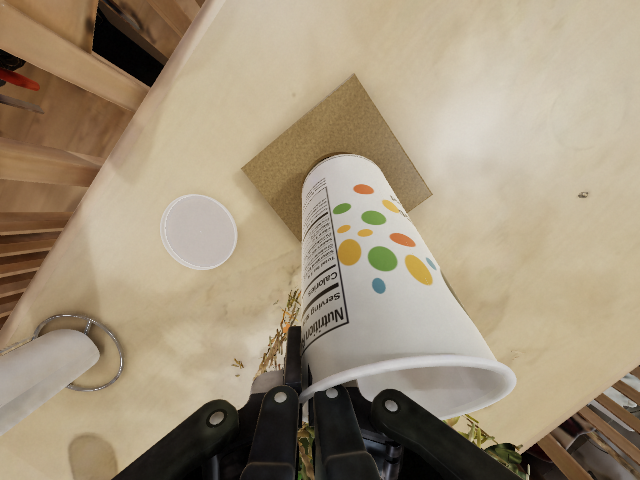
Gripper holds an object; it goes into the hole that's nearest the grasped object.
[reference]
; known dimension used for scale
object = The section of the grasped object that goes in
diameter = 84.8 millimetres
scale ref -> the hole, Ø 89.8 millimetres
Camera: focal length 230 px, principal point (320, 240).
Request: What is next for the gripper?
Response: Swing the object's rear end 3.0 degrees left and 28.4 degrees toward the top of the picture, pivoting on its leading end. Then slide it straight in.
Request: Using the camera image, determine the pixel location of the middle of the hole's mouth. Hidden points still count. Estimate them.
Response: (340, 194)
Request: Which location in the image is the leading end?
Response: (344, 196)
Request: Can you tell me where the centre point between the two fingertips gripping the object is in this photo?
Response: (304, 343)
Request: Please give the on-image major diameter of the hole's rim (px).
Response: 83 px
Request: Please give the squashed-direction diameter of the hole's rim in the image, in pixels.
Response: 80 px
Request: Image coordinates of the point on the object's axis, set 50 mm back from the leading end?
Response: (352, 227)
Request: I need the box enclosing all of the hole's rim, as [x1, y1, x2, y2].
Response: [300, 151, 380, 234]
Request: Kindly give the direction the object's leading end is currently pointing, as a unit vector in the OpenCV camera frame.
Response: [-0.05, -0.65, 0.76]
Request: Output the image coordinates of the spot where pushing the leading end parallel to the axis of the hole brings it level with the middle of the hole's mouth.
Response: (341, 195)
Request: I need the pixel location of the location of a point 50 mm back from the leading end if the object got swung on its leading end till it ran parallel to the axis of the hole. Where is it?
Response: (351, 198)
